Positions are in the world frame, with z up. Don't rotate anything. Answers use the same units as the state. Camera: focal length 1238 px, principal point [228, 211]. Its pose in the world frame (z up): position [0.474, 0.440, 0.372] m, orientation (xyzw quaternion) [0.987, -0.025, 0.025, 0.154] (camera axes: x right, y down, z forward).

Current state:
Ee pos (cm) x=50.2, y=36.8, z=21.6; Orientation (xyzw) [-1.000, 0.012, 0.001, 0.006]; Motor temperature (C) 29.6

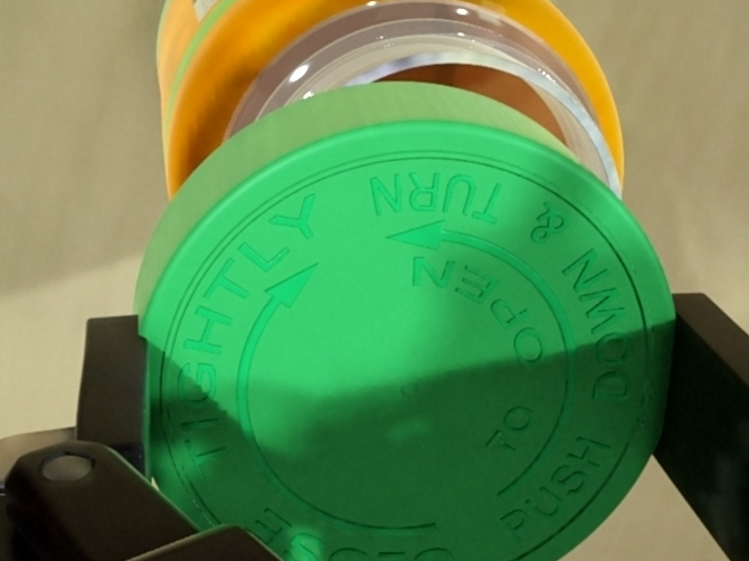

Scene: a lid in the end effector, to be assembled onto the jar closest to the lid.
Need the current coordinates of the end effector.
x=50.2, y=36.8, z=21.6
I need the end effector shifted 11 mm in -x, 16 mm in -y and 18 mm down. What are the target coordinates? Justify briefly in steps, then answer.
Now at x=50.2, y=36.8, z=21.6
Move by x=-1.1, y=-1.6, z=-1.8
x: 50.2 - 1.1 = 49.1
y: 36.8 - 1.6 = 35.2
z: 21.6 - 1.8 = 19.8
Answer: x=49.1, y=35.2, z=19.8
